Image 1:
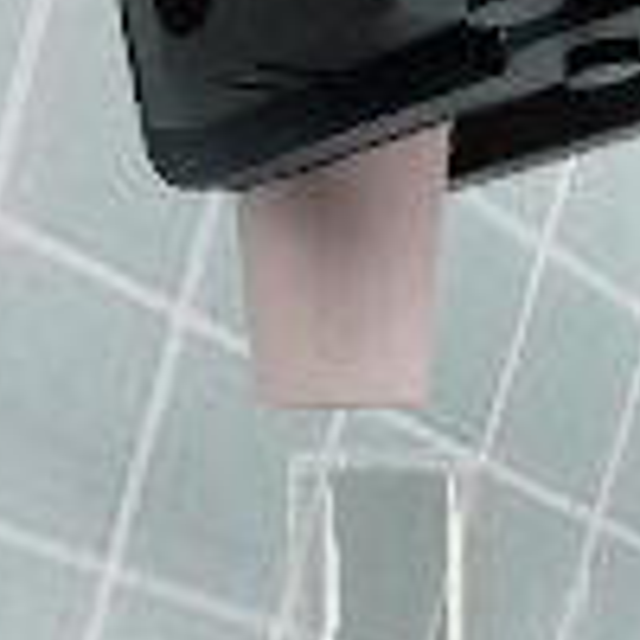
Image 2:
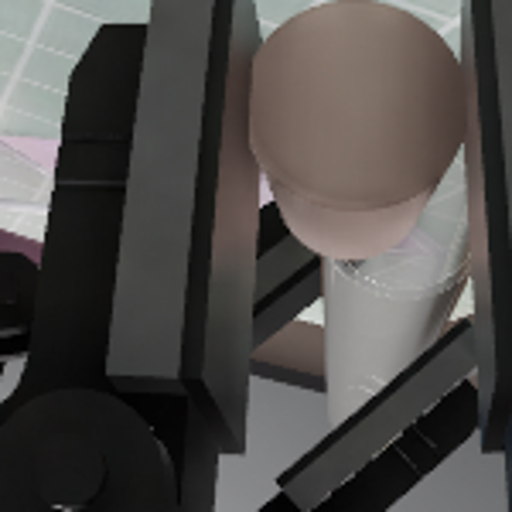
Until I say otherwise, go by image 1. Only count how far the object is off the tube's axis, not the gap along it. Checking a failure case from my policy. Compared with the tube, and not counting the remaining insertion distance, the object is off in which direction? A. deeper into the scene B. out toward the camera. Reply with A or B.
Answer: B

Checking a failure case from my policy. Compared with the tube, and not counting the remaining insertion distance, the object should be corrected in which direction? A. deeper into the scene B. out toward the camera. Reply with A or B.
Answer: A

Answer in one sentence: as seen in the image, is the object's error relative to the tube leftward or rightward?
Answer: Its error is leftward.

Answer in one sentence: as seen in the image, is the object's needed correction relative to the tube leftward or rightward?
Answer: Its needed correction is rightward.

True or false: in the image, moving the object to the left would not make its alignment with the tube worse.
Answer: False
